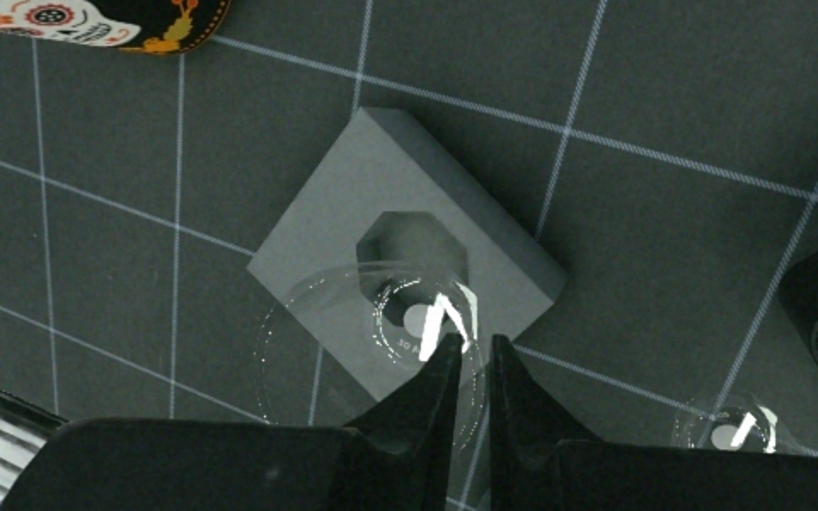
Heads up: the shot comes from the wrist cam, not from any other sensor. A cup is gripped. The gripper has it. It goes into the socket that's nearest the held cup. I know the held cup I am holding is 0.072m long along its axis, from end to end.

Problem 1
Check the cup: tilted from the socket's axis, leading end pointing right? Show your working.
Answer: Leading end at (424, 317)
50 mm back along its center line: (390, 355)
If it were straight, that would be at (360, 370)
The difference has a component of 29.0 px right
At about 2.87 px/mm, that's 29.0 / 2.87 = 10.1 mm
Its rear end leans asin(10.1 / 50) = 12° that way, so its leading end points left
Final answer: no
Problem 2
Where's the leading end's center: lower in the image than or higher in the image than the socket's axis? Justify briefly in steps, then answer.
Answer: Leading end at (424, 317), socket at (411, 271)
Gap along the axis ≈ 12.0 mm
Pushed straight in, it lands at (436, 307)
Its miss has a component of 34.3 px down in the image
Scale that way ≈ 2.23 px/mm
Offset = 34.3 / 2.23 = 15.4 mm
Final answer: lower
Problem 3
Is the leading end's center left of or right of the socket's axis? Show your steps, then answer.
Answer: Leading end at (424, 317), socket at (411, 271)
Gap along the axis ≈ 12.0 mm
Pushed straight in, it lands at (436, 307)
Its miss has a component of 23.5 px right
Scale that way ≈ 2.16 px/mm
Offset = 23.5 / 2.16 = 10.9 mm
Final answer: right
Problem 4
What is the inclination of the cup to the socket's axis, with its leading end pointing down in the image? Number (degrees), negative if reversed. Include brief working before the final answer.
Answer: Leading end at (424, 317)
50 mm back along its center line: (390, 355)
If it were straight, that would be at (360, 370)
The difference has a component of 17.6 px up in the image
At about 2.91 px/mm, that's 17.6 / 2.91 = 6.0 mm
Its rear end leans asin(6.0 / 50) = 7° that way, so its leading end points down in the image
Final answer: 7
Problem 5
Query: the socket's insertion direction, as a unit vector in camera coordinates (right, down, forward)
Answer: [0.28, -0.27, 0.92]
